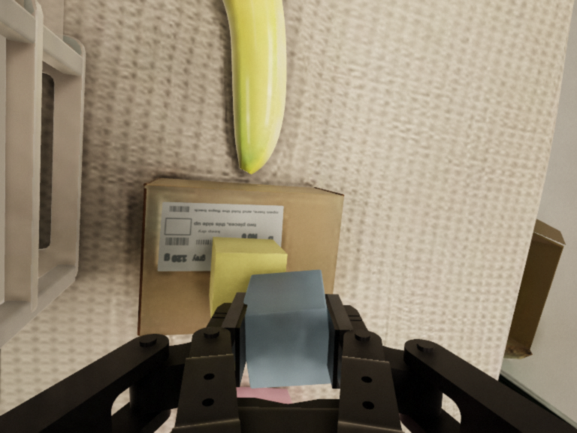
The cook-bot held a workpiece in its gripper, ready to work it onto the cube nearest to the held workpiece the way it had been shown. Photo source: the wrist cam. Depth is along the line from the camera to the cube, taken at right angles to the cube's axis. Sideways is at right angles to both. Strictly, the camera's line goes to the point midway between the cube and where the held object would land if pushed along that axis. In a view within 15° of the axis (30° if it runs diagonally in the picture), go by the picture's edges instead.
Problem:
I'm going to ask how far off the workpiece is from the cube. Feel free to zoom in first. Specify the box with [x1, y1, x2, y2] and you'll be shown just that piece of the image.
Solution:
[180, 180, 430, 430]
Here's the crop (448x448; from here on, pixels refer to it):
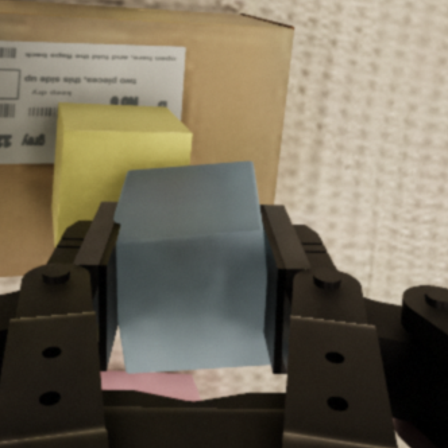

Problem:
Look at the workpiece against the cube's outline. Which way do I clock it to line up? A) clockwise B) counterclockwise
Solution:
A

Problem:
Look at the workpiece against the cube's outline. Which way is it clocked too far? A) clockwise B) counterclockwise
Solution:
B

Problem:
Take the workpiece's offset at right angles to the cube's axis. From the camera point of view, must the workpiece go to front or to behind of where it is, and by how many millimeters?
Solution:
To front, 13.9 mm

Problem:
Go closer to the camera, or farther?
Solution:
Closer.

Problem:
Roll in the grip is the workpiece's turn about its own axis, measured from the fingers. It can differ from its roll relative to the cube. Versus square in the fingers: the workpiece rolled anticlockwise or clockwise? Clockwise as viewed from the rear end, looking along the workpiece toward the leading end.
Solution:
anticlockwise

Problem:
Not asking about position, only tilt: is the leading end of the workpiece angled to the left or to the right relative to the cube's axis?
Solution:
right

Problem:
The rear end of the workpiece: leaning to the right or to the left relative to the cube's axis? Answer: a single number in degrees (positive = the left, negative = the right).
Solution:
17

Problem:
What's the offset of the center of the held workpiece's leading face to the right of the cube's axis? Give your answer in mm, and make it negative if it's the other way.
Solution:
14.0
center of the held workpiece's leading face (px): (195, 221)
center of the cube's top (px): (124, 193)
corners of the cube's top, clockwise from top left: (62, 128), (193, 132), (182, 253), (54, 255)
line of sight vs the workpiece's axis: 30 deg
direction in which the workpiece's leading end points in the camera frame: [0.03, -0.28, 0.96]
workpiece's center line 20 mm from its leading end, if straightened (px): (215, 254)
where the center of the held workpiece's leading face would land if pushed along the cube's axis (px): (190, 212)
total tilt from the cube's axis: 17 deg
